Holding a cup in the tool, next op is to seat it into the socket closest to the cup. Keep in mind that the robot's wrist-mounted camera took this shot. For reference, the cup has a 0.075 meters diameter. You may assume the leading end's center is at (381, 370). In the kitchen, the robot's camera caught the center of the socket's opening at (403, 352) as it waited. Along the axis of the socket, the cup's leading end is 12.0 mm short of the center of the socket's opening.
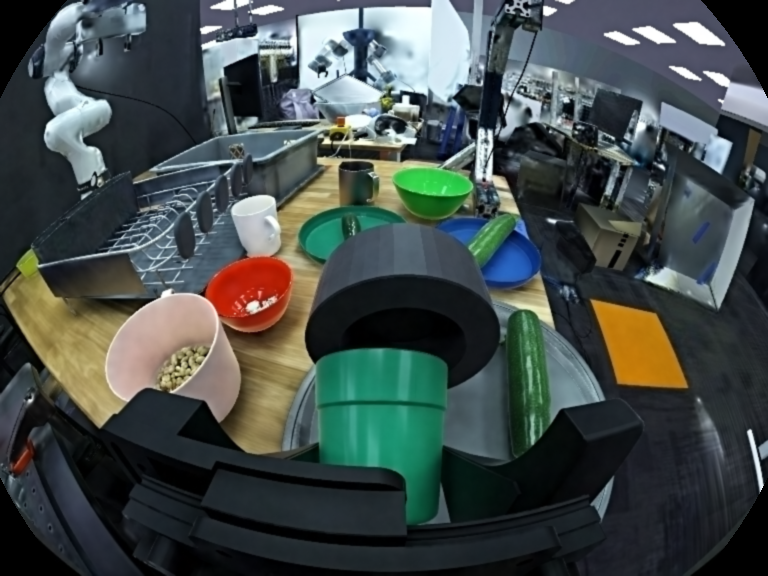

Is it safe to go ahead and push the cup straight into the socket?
Not yet. Swing the cup's tail end 16.2° nearer to the camera, pivoting on its leading end. Move the cup 12.7 mm to the right and 1.2 mm nearer to the camera. Then slide it straight in.
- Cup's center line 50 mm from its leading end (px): (380, 458)
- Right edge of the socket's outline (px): (465, 350)
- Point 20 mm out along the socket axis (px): (404, 381)
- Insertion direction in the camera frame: [0.02, -0.66, 0.75]
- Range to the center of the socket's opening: 17.7 cm
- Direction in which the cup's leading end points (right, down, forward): [0.01, -0.84, 0.54]
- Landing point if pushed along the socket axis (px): (381, 353)
